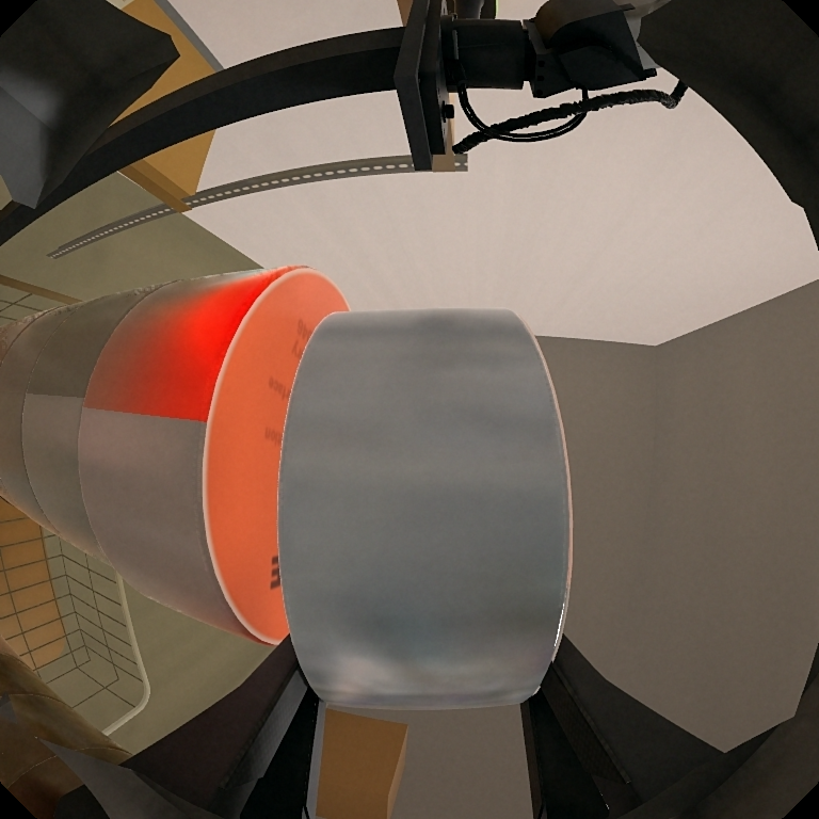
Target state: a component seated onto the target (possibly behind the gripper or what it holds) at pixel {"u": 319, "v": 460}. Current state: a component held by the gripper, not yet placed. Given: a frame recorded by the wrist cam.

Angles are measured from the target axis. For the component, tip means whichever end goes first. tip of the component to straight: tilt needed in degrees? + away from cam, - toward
+6.2°
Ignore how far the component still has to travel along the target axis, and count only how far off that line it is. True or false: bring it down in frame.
False
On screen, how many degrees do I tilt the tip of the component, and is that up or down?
5.9°, up
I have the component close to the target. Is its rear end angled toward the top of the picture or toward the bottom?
Top
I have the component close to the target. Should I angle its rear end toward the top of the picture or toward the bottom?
Bottom
